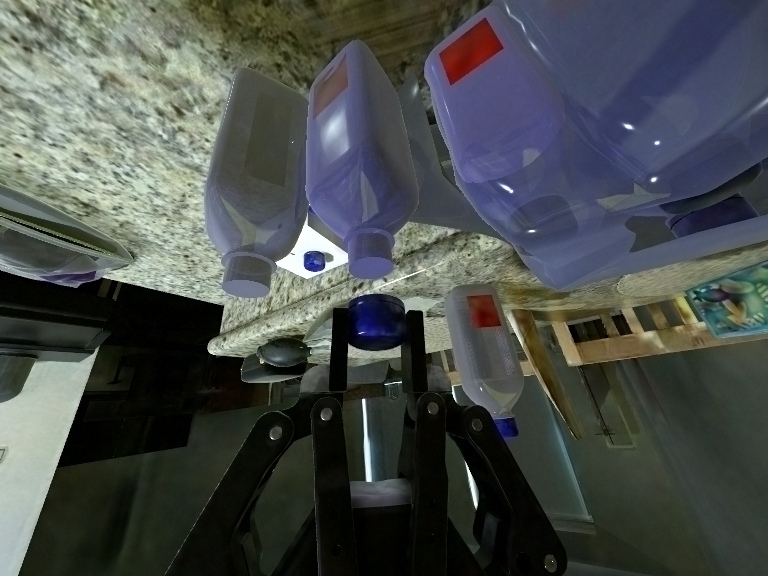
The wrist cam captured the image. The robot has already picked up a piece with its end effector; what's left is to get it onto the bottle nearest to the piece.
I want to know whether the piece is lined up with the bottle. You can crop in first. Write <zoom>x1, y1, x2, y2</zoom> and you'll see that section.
<zoom>320, 210, 490, 380</zoom>
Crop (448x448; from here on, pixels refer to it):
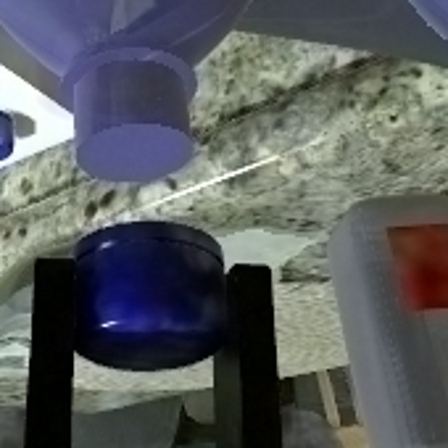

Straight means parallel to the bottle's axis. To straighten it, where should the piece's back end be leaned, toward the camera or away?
It should be leaned away from the camera.

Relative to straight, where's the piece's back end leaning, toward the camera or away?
It's leaning toward the camera.

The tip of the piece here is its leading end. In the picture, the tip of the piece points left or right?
right

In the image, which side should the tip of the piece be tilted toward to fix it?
Left

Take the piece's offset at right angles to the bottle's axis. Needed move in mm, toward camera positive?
-2.4 mm

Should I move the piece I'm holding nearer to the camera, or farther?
I should move it farther.
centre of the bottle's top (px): [134, 155]
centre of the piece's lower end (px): [146, 258]
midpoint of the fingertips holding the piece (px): [147, 272]
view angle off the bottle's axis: 61°
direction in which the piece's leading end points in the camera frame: [-0.03, -0.85, 0.52]
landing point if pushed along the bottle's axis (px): [136, 150]
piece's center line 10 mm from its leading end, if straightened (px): [151, 307]
